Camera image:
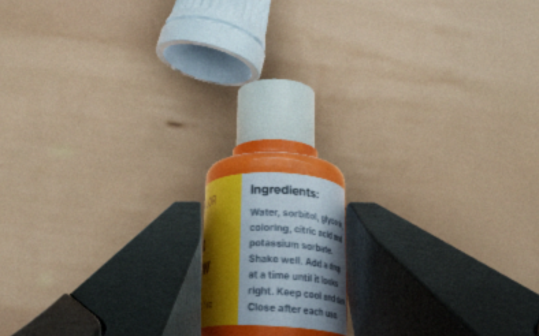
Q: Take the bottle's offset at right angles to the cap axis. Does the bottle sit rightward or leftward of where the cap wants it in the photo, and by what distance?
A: Rightward, 11.1 mm
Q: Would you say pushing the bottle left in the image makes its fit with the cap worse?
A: No
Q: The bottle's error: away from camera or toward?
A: Toward the camera.
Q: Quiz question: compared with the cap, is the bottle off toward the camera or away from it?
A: Toward it
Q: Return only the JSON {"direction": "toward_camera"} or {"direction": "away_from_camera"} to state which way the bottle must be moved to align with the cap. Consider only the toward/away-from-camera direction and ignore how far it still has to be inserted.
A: {"direction": "away_from_camera"}
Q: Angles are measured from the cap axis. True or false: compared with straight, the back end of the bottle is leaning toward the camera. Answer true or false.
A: true
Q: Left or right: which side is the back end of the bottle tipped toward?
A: Right
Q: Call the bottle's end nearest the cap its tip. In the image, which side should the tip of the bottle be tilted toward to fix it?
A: Right
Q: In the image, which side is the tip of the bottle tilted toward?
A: Left
